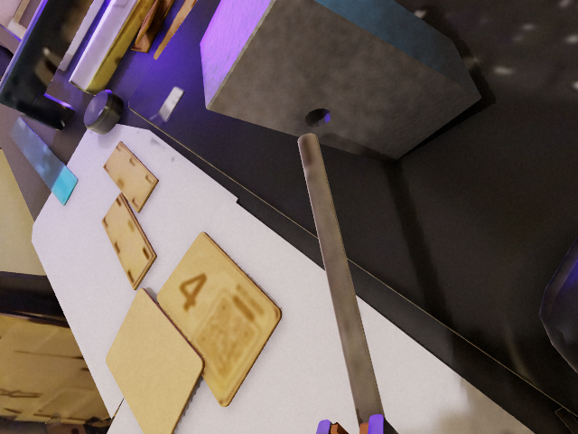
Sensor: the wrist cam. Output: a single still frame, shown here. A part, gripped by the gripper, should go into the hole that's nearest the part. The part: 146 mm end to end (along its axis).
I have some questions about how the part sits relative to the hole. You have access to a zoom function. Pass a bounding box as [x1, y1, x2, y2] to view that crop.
[230, 60, 380, 210]
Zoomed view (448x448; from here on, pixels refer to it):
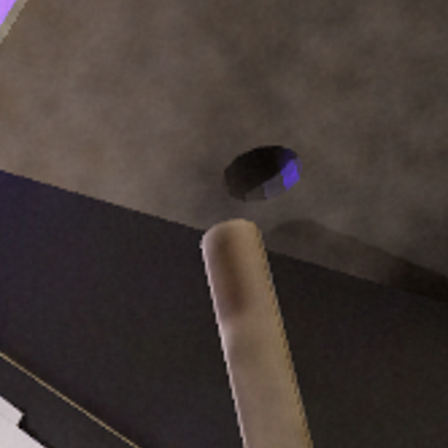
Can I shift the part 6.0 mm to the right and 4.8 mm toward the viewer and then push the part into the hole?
Yes. It's already straight, so go ahead.
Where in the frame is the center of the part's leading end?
[230, 238]
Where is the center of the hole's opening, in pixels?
[262, 174]
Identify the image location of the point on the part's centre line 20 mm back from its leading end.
[260, 368]
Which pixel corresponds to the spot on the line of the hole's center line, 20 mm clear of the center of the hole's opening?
[294, 302]
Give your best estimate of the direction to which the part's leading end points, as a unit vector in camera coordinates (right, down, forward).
[-0.17, -0.90, 0.41]
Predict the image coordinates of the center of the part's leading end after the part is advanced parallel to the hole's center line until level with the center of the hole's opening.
[223, 208]
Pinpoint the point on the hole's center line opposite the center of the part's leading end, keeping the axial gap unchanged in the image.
[269, 204]
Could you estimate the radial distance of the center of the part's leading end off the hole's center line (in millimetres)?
7.6
